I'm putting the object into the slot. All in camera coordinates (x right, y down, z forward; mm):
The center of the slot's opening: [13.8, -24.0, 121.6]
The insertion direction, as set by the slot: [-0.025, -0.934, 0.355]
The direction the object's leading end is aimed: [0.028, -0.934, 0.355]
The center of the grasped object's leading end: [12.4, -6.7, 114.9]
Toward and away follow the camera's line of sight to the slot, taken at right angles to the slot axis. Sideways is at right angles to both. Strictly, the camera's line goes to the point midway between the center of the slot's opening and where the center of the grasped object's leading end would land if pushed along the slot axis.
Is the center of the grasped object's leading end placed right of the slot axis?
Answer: No
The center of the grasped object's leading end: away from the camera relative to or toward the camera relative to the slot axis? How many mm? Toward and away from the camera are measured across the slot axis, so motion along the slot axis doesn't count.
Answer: Toward, 0.4 mm
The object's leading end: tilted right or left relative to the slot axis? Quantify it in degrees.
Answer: Right, 3.1°
